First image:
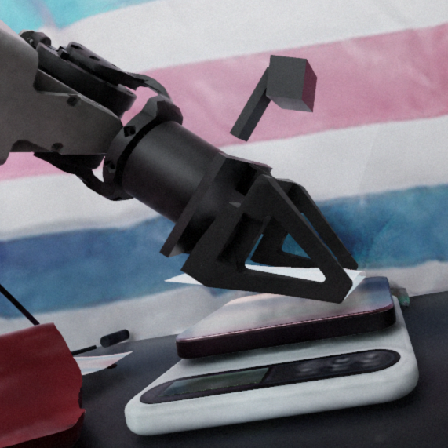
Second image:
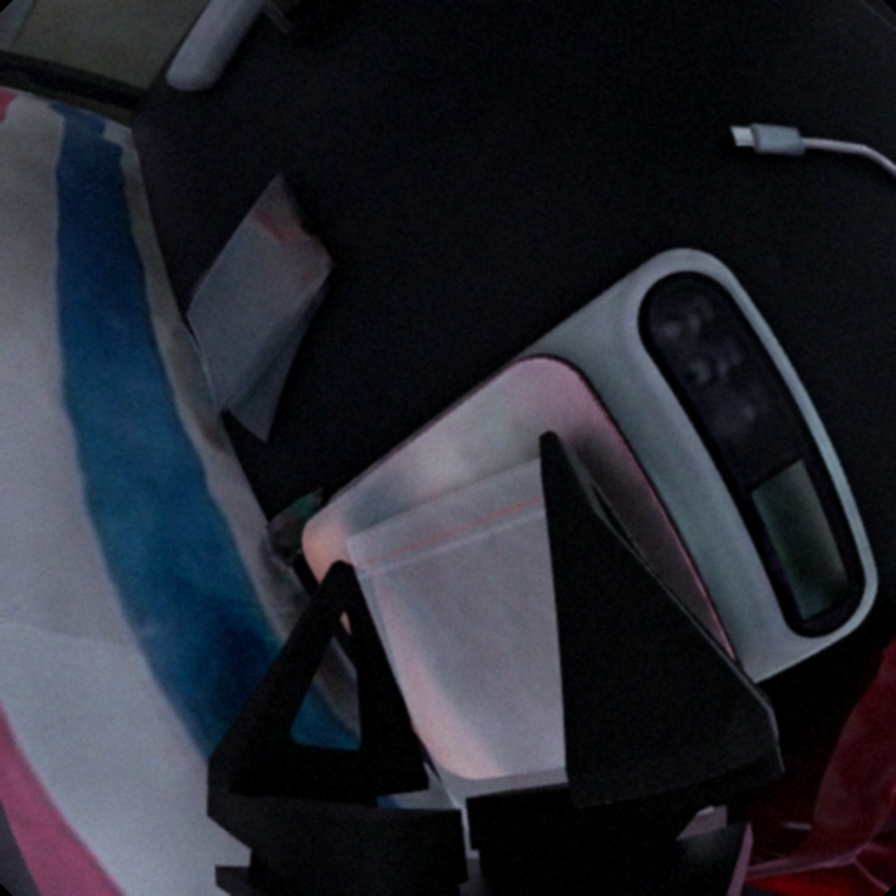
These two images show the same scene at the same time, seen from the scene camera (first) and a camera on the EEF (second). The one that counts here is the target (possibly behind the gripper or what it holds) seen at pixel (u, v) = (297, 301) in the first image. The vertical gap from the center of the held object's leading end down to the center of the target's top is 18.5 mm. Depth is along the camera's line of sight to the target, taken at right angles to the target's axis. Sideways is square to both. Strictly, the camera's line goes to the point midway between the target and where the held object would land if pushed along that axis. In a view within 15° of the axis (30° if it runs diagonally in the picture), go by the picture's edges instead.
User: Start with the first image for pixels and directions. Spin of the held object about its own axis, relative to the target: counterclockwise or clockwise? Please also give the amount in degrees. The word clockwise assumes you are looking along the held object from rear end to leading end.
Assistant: clockwise, 1°
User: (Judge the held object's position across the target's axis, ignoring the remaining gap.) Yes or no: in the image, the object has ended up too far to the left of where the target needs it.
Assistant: Yes
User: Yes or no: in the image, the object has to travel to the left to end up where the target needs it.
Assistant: No
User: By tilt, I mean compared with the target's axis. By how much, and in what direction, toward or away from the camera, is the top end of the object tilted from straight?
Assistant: 5° toward the camera
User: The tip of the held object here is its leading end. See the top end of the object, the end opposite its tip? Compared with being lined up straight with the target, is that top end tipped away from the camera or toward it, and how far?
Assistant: Toward the camera, 5 degrees.
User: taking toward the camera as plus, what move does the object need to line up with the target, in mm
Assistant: -5.7 mm
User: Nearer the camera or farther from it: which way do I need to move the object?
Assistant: Farther from it.
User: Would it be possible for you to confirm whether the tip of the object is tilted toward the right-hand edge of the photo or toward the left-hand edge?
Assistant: It is tilted toward the left-hand edge.
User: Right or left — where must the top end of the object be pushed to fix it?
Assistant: It must be pushed to the left.
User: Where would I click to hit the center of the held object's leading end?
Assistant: [277, 278]
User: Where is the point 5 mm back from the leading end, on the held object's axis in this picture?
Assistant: [277, 271]
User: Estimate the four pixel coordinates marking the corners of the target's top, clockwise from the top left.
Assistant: [165, 342], [234, 297], [386, 274], [395, 307]
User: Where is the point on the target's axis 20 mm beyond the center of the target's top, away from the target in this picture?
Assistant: [292, 272]
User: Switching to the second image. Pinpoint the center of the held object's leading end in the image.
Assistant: [509, 679]
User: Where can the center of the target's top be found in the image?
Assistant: [494, 628]
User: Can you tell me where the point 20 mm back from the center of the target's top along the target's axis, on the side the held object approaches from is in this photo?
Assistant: [467, 662]
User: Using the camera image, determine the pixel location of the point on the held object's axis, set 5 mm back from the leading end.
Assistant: [501, 685]
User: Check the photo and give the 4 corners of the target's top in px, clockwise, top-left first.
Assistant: [289, 531], [554, 331], [757, 710], [451, 783]
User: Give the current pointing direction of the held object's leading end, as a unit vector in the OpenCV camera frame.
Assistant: [0.54, 0.10, 0.83]
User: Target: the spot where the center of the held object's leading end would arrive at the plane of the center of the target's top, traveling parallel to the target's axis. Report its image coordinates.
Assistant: [530, 644]
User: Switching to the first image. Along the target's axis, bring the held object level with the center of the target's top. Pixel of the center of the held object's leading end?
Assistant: [281, 306]
